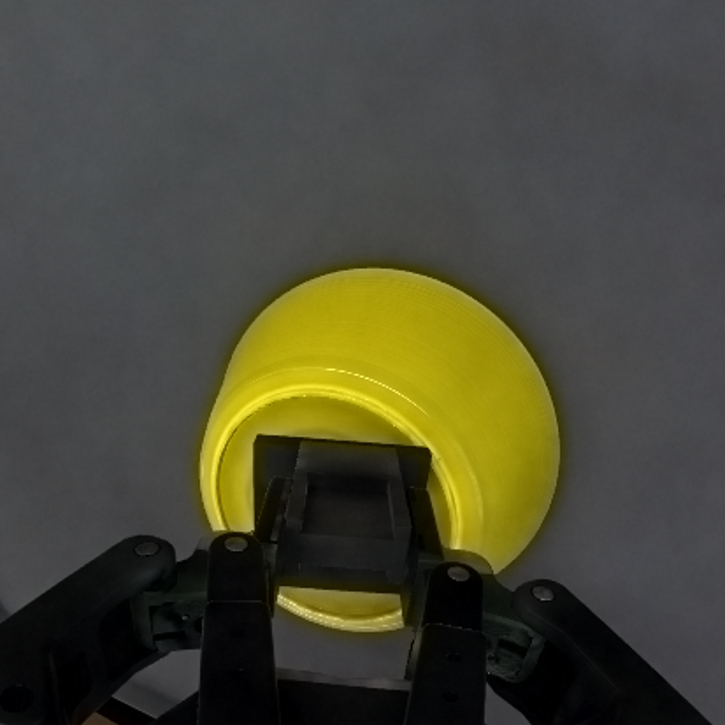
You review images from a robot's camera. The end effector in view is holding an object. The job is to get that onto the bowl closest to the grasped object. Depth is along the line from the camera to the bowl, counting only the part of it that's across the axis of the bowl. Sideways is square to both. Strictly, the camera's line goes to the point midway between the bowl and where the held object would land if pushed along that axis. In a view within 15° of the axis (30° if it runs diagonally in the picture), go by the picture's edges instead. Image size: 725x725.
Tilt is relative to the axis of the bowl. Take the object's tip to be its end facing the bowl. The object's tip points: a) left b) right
a
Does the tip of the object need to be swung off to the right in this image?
Yes.
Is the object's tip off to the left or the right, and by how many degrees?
The left, 16°
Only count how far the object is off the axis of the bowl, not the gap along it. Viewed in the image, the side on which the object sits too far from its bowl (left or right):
Right
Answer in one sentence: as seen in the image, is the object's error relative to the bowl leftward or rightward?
Its error is rightward.
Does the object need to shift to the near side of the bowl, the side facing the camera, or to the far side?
far
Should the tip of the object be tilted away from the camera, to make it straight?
No
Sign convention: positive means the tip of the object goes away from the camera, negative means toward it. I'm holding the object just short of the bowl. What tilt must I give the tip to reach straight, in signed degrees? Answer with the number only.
-11
